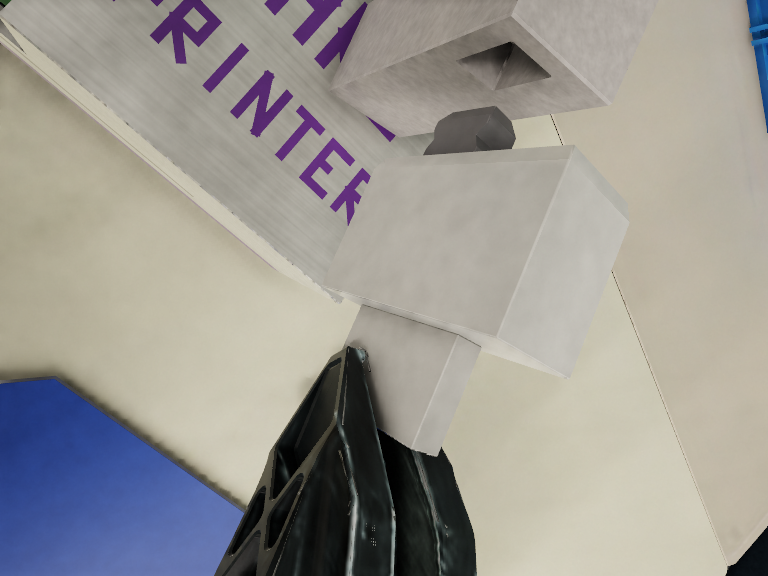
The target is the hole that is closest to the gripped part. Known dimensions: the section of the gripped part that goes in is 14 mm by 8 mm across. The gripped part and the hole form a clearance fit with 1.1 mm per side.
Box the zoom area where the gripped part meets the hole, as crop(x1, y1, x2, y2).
crop(320, 0, 730, 410)
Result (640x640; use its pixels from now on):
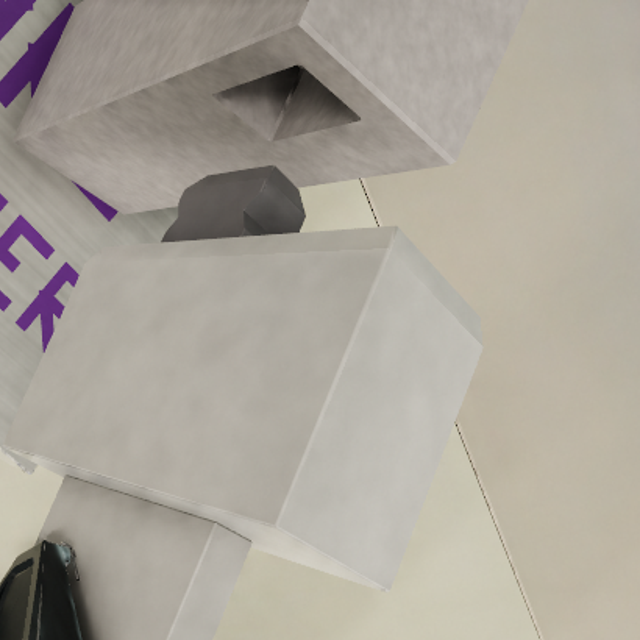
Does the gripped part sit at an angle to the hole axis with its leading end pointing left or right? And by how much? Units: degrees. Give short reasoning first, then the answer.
Leading end at (252, 181)
50 mm back along its center line: (85, 566)
If it were straight, that would be at (78, 561)
The difference has a component of 8.6 px right
At about 8.66 px/mm, that's 8.6 / 8.66 = 1.0 mm
Its rear end leans asin(1.0 / 50) = 1° that way, so its leading end points left
Answer: left, 1 deg
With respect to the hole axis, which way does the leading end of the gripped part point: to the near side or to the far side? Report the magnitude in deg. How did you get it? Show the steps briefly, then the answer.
Leading end at (252, 181)
50 mm back along its center line: (85, 566)
If it were straight, that would be at (78, 561)
The difference has a component of 3.8 px to the near side
At about 0.87 px/mm, that's 3.8 / 0.87 = 4.4 mm
Its rear end leans asin(4.4 / 50) = 5° that way, so its leading end points to the far side
Answer: far side, 5 deg
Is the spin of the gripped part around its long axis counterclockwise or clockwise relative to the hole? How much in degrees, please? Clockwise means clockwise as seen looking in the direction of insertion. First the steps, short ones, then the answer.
Across its leading end, its midline runs from (236, 165) to (268, 196)
Matched to the hole, that would run from (233, 166) to (271, 196)
So it's rolled about 8° clockwise
Answer: clockwise, 8 deg
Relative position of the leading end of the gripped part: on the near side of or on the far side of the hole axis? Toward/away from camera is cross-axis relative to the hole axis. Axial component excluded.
far side
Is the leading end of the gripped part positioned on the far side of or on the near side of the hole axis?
far side
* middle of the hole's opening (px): (283, 106)
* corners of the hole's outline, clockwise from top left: (211, 94), (299, 63), (363, 120), (269, 142)
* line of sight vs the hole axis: 63 deg
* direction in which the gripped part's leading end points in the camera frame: [0.40, -0.91, 0.12]
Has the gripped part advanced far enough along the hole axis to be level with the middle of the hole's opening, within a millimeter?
no
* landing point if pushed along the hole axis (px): (276, 129)
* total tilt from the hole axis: 5 deg
